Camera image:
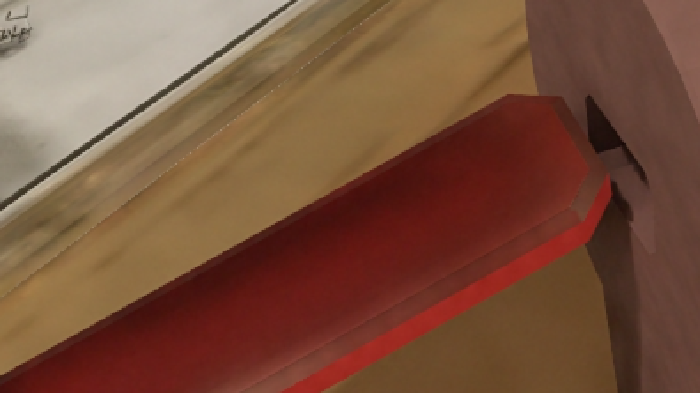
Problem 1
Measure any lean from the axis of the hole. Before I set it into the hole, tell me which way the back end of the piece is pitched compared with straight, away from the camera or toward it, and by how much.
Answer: Away from the camera by 9°
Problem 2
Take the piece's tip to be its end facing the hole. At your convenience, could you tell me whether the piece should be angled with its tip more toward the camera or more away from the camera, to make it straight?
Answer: Away
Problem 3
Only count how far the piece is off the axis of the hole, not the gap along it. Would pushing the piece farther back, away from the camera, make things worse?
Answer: Yes
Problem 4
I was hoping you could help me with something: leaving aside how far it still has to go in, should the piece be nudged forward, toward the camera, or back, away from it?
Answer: forward
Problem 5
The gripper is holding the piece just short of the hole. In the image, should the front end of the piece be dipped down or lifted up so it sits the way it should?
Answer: down
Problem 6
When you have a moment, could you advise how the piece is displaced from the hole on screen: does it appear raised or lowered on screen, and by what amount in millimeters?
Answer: Raised, 4.8 mm
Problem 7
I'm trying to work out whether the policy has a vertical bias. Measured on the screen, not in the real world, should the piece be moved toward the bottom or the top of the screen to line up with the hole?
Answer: Bottom
